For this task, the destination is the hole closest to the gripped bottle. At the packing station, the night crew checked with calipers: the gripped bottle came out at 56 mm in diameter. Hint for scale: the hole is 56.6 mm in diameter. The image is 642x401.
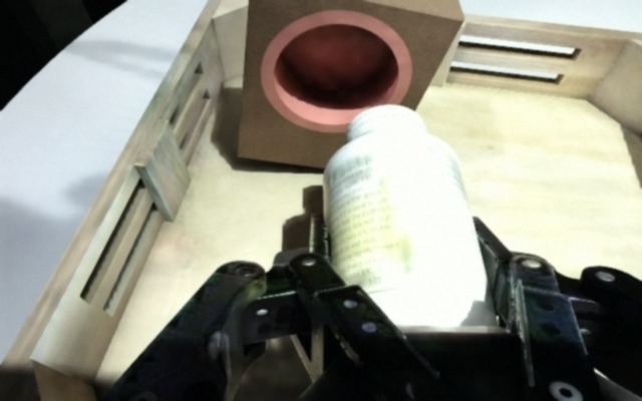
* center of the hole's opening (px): (336, 80)
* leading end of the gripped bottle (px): (385, 132)
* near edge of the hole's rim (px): (328, 24)
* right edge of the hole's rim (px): (398, 73)
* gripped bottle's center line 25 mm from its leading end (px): (390, 177)
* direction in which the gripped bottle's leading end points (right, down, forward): [0.00, -0.83, 0.56]
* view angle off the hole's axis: 40°
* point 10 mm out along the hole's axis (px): (336, 95)

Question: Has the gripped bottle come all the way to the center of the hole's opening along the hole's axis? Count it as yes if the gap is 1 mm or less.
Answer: no
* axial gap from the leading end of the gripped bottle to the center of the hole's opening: 2.21 cm
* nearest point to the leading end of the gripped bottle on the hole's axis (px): (337, 114)
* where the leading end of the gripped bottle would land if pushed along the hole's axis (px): (381, 98)
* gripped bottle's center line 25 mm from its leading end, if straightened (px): (390, 177)

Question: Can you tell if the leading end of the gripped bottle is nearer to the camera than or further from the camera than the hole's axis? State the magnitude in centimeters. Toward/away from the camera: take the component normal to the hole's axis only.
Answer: 1.38 cm further
